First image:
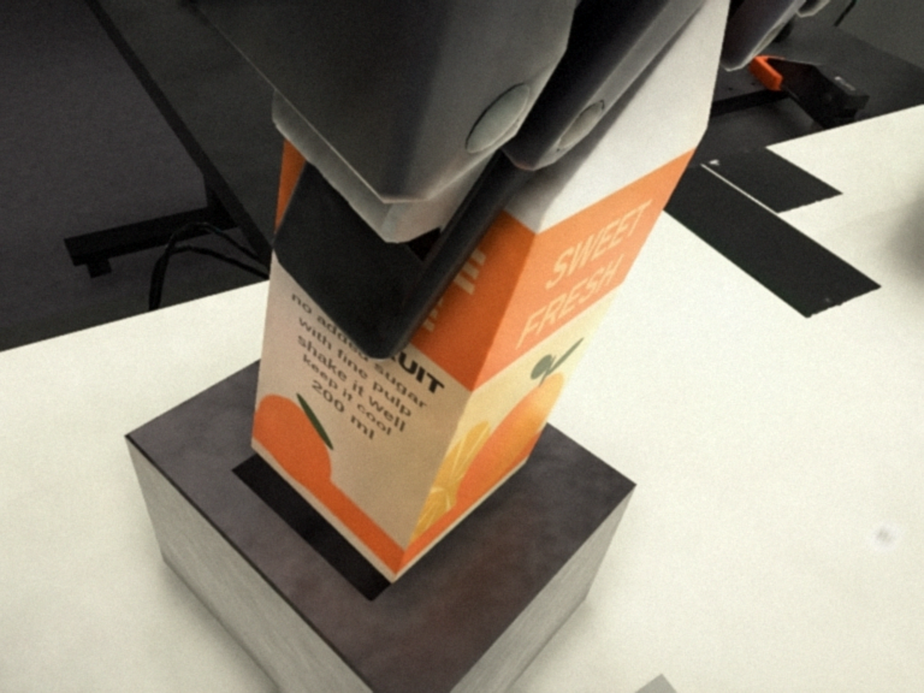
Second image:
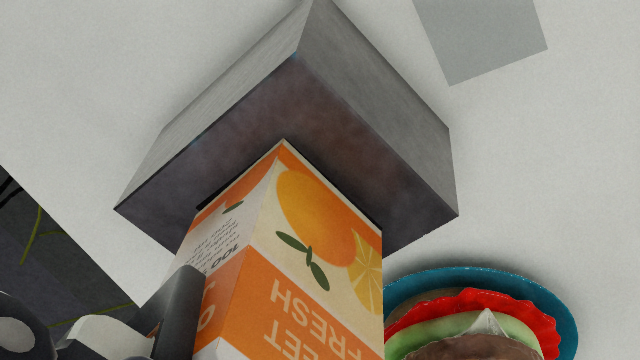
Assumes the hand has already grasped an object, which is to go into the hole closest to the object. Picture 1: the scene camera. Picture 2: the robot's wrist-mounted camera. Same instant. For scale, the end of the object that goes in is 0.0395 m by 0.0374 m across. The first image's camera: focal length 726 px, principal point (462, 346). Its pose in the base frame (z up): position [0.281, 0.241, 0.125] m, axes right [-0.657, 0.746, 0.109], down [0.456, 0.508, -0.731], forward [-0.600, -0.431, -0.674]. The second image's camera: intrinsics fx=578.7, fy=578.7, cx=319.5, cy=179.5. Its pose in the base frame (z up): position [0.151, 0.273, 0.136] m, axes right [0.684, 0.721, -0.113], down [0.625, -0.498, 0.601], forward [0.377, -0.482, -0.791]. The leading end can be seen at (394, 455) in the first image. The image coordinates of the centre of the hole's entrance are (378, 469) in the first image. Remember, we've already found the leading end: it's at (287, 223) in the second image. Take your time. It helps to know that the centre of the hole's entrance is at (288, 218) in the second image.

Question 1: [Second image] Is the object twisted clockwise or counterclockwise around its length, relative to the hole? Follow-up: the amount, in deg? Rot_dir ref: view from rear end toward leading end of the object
counterclockwise, 1°

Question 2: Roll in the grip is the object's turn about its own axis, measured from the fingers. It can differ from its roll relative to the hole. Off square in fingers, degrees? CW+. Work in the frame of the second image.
+3°

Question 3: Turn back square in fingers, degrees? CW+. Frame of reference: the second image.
-3°

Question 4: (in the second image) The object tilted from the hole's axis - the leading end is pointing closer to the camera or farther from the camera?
farther

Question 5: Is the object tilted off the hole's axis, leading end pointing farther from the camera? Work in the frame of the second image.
yes

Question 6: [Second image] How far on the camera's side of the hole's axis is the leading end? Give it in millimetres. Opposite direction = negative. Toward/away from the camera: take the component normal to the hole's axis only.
+3

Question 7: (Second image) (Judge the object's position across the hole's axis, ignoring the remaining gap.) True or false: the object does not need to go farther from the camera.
False
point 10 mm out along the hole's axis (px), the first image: (379, 437)
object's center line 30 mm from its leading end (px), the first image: (428, 346)
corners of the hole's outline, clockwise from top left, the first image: (230, 470), (383, 369), (517, 469), (370, 603)
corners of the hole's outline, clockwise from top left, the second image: (194, 207), (284, 137), (384, 229), (291, 284)
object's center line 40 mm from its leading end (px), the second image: (263, 321)
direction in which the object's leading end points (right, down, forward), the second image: [0.09, -0.48, 0.87]
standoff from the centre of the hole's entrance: 6 mm
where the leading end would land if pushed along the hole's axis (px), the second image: (290, 210)
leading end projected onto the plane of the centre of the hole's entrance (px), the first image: (393, 473)

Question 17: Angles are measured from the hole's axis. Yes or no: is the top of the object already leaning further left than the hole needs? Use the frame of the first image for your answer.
no
